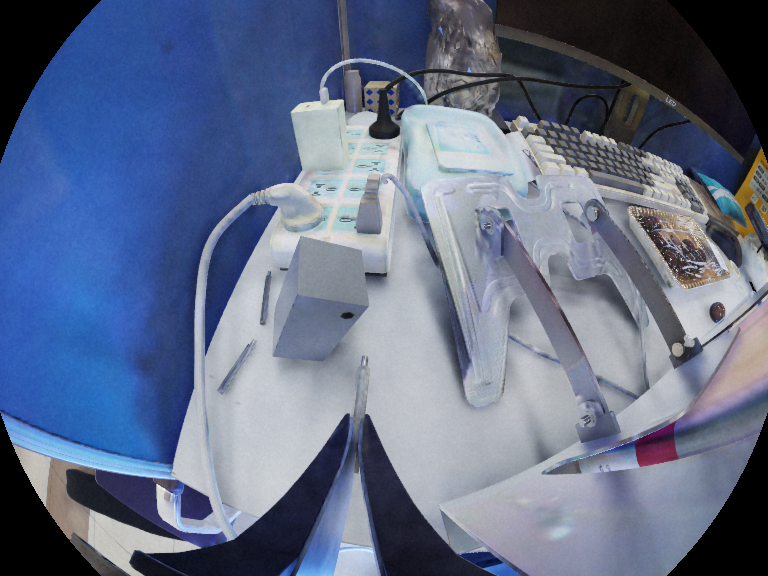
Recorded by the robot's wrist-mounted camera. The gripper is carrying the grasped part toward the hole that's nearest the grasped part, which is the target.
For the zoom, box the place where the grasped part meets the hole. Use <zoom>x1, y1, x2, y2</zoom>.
<zoom>260, 260, 420, 420</zoom>
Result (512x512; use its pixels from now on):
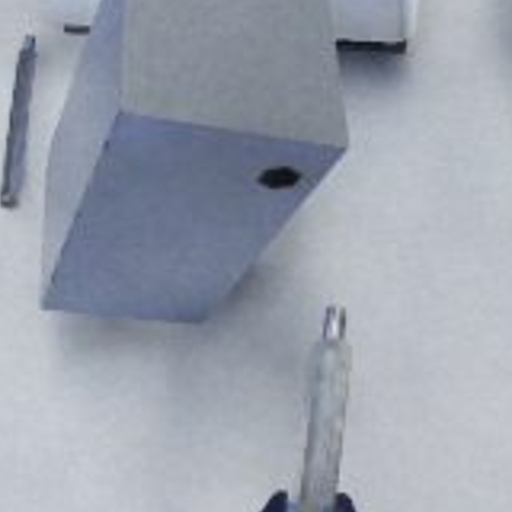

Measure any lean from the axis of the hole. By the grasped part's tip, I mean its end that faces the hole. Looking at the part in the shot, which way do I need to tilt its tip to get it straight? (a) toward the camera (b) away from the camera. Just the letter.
a

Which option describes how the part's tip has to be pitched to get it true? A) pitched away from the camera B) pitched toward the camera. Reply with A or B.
B

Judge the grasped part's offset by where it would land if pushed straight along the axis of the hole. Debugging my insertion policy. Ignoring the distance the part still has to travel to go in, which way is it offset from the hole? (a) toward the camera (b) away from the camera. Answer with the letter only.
a

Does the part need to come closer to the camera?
No.

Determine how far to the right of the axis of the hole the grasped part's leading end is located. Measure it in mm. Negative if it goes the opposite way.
6.0
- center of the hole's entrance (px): (279, 178)
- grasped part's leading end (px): (336, 310)
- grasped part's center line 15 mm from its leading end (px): (323, 412)
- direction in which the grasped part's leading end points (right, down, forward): [0.08, -0.73, 0.68]
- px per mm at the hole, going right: 6.6
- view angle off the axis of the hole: 60°
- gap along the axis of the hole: 24.2 mm
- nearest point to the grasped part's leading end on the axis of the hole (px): (295, 326)
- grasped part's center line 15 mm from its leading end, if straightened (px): (351, 416)
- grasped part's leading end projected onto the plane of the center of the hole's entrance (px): (317, 158)
